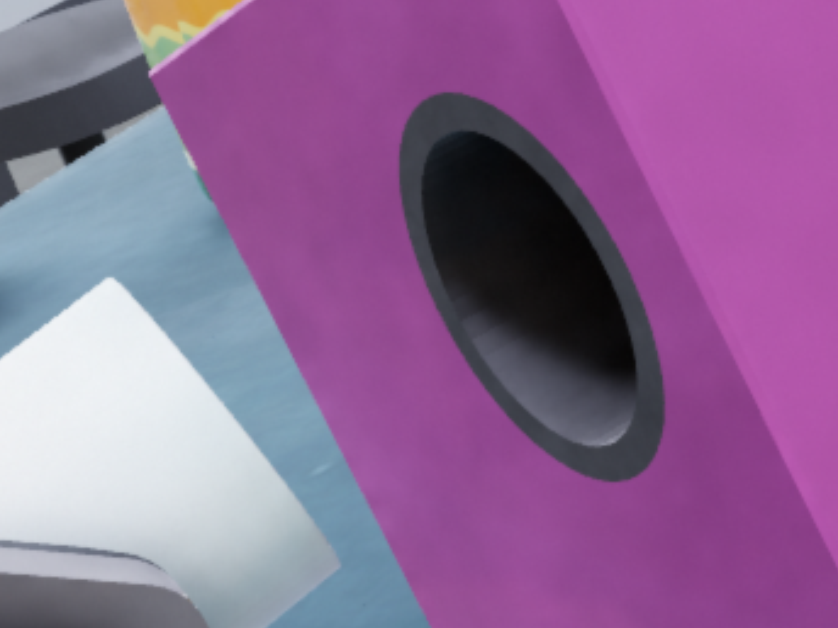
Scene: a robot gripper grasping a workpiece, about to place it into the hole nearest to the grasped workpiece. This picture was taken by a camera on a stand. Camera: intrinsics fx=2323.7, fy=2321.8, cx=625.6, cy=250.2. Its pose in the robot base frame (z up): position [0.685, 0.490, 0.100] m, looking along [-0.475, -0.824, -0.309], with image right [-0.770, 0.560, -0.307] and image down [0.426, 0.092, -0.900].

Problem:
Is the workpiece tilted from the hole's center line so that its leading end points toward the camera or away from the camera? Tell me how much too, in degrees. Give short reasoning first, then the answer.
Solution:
If it were straight, the workpiece would be seen about 72° from end-on
It's seen about 87° from end-on
Its back end leans 87 - 72 = 15° away from the camera, so its leading end points toward the camera
Answer: Toward, 15°
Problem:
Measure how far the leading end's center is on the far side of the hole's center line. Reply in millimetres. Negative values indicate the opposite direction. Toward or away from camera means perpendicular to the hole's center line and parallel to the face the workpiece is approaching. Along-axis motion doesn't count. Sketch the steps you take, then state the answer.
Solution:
Leading end at (226, 421), hole at (525, 290)
Gap along the axis ≈ 25.4 mm
Pushed straight in, it lands at (522, 261)
Its miss has a component of 11.9 px toward the camera
Scale that way ≈ 5.95 px/mm
Offset = 11.9 / 5.95 = 2.0 mm
Answer: -2.0
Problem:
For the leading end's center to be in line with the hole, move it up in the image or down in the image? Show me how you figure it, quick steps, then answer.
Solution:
Leading end at (226, 421), hole at (525, 290)
Gap along the axis ≈ 25.4 mm
Pushed straight in, it lands at (522, 261)
Its miss has a component of 27.1 px up in the image
Scale that way ≈ 13.62 px/mm
Offset = 27.1 / 13.62 = 2.0 mm
Answer: Down
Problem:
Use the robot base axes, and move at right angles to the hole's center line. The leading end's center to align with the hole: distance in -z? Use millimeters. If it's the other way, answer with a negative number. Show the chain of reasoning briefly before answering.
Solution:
Move down in the image ≈ 2.0 mm, along [0.00, 0.34, -0.94]
Move away from the camera ≈ 2.0 mm, along [0.00, -0.94, -0.34]
z: 2.0 × -0.94 + 2.0 × -0.34 = -2.6 mm
Answer: 2.6
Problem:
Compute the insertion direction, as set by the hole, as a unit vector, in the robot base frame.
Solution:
[-1.00, 0.00, 0.00]
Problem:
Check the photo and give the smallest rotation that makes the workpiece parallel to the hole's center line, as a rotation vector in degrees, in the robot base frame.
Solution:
[0, -14, 11]
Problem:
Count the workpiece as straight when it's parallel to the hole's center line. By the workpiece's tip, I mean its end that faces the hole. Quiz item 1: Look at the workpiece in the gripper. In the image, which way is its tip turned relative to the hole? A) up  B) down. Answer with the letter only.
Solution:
A
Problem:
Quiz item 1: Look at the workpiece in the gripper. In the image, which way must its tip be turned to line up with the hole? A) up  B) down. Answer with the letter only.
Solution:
B
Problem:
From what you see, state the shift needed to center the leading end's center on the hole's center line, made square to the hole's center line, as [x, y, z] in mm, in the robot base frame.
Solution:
[0.0, -1.2, -2.6]
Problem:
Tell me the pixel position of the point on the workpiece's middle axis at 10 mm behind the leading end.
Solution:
(106, 515)
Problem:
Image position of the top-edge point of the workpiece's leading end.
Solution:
(110, 276)
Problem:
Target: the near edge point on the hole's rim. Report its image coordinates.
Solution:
(597, 252)
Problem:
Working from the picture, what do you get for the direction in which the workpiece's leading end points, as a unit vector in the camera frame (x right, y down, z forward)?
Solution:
[0.76, -0.61, 0.22]
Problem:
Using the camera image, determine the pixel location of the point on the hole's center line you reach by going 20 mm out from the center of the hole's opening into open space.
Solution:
(298, 415)
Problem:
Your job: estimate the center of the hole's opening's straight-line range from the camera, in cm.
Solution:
17.2 cm
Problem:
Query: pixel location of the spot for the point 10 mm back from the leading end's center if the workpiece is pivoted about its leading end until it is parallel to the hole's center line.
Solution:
(96, 491)
